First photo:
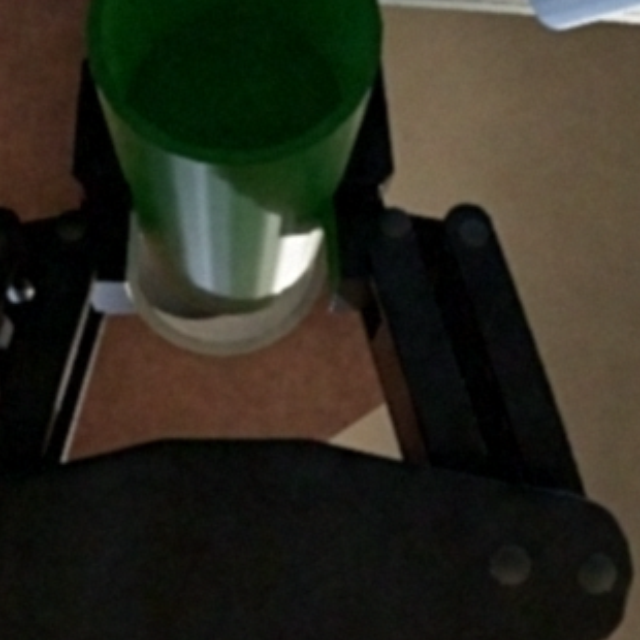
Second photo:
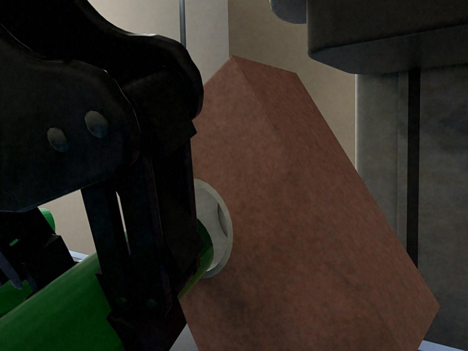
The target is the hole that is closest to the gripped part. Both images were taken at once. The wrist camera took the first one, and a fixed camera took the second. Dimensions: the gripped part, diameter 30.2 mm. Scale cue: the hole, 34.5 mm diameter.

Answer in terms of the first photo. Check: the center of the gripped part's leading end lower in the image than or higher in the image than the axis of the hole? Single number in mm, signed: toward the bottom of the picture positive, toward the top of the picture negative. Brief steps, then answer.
Leading end at x=232, y=230, hole at x=225, y=248
Gap along the axis ≈ 8.4 mm
Pushed straight in, it lands at x=224, y=229
Its miss has a component of 18.9 px toward the top of the picture
Scale that way ≈ 5.42 px/mm
Offset = 18.9 / 5.42 = 3.5 mm
Answer: -3.5

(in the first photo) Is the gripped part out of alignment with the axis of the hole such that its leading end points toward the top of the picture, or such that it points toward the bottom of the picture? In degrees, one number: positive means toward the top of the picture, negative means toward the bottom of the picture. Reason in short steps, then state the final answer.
Leading end at x=232, y=230
50 mm back along its center line: x=233, y=127
If it were straight, that would be at x=300, y=238
The difference has a component of 112.1 px toward the top of the picture
At about 7.9 px/mm, that's 112.1 / 7.9 = 14.2 mm
Its tail end leans asin(14.2 / 50) = 16° that way, so its leading end points toward the bottom of the picture
Answer: -16
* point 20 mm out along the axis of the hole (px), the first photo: x=245, y=253
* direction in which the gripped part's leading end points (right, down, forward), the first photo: [0.02, 0.40, 0.92]
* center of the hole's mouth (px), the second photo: x=192, y=228
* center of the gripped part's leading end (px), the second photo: x=178, y=241
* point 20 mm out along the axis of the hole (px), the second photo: x=153, y=238
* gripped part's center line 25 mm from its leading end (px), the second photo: x=135, y=280
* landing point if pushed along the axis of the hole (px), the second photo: x=193, y=237
